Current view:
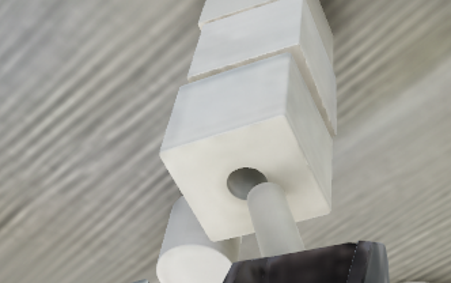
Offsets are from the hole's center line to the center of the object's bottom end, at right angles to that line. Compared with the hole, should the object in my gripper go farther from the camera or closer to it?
It should go closer to the camera.
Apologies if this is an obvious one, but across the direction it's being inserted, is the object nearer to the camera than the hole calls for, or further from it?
further
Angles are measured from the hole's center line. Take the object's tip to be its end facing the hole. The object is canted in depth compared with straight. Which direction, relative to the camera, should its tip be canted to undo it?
Toward the camera
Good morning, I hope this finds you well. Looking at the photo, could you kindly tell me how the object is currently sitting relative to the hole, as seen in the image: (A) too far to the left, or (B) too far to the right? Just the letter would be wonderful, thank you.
B
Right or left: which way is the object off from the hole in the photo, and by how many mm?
Right, 4.4 mm
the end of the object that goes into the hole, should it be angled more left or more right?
right
